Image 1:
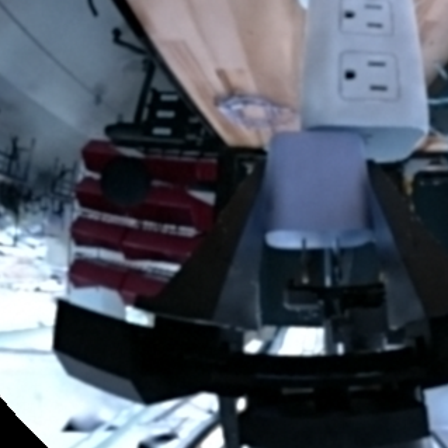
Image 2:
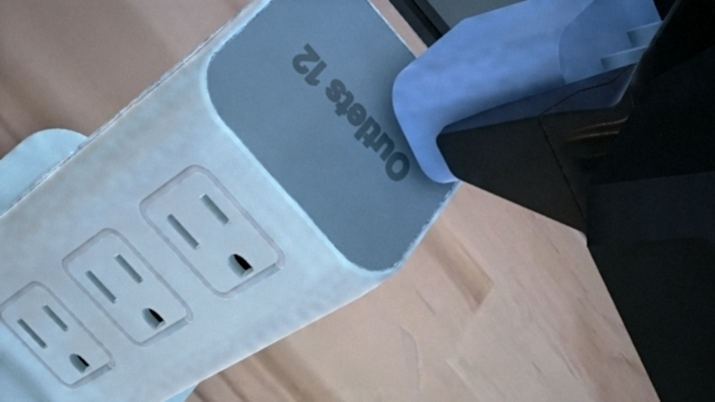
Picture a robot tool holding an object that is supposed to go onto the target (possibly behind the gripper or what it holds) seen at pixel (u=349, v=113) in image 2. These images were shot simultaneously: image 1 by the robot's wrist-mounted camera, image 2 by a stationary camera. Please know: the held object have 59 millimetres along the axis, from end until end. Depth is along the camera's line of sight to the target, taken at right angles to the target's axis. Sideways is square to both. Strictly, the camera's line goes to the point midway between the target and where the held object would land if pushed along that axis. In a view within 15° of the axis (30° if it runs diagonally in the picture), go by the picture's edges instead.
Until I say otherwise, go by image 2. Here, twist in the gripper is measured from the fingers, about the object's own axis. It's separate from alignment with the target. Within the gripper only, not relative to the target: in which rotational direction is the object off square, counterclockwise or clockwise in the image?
Clockwise

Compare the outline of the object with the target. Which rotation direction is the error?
Clockwise

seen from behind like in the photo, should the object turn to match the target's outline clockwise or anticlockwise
anticlockwise

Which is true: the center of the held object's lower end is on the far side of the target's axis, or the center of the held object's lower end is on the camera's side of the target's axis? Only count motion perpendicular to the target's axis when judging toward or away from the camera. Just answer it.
Far side

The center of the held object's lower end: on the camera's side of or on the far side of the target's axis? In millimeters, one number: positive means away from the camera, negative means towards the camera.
25

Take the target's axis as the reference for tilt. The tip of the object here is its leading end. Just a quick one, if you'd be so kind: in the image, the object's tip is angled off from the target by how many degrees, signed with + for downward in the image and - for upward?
-15°

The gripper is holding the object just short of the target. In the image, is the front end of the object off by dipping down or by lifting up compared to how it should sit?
up
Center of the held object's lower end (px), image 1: (315, 147)
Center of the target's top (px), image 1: (360, 146)
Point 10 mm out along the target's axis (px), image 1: (361, 165)
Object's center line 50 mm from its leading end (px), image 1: (320, 257)
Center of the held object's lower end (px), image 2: (456, 98)
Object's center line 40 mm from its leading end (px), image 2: (608, 60)
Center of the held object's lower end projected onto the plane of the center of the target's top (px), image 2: (438, 109)
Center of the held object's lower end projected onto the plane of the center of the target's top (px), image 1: (315, 135)
